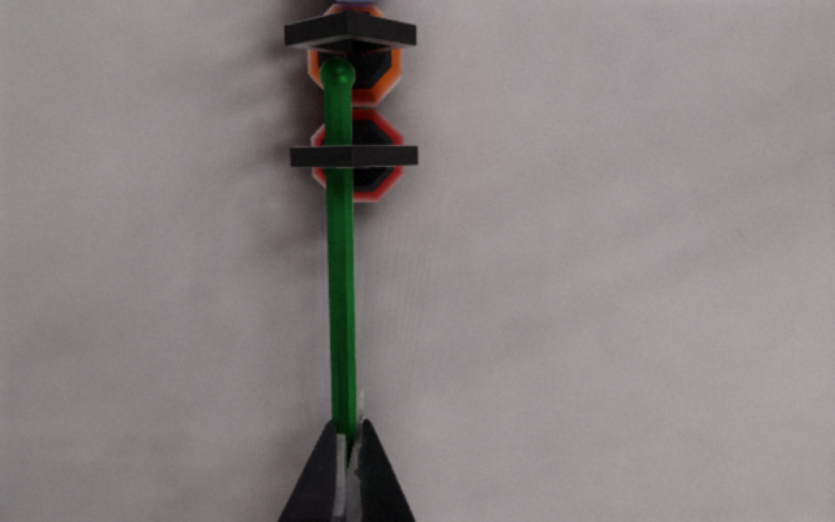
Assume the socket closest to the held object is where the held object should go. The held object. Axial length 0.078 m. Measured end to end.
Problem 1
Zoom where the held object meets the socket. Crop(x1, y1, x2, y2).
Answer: crop(200, 0, 460, 260)
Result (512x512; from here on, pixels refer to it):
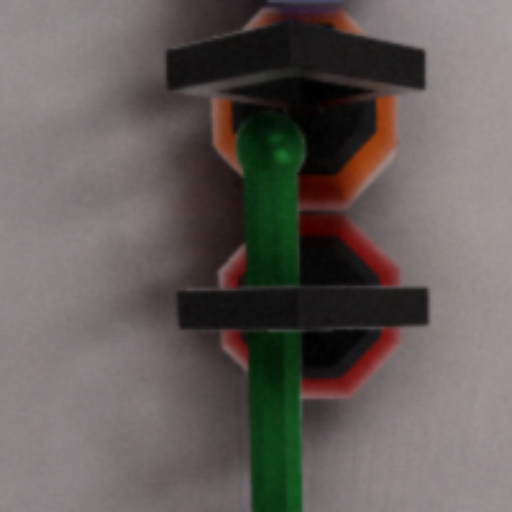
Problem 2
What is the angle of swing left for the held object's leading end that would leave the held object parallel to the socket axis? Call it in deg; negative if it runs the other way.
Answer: 1
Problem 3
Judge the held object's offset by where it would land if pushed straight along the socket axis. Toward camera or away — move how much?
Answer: 3 mm toward the camera.
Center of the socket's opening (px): [297, 90]
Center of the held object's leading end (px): [269, 111]
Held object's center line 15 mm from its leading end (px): [273, 312]
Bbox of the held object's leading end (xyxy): [237, 106, 301, 116]
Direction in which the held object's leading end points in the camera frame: [0.00, -0.99, -0.17]
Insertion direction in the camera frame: [-0.01, -0.99, -0.17]
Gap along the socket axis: 1 mm
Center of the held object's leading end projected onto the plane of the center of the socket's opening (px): [268, 97]
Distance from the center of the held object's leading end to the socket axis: 4 mm
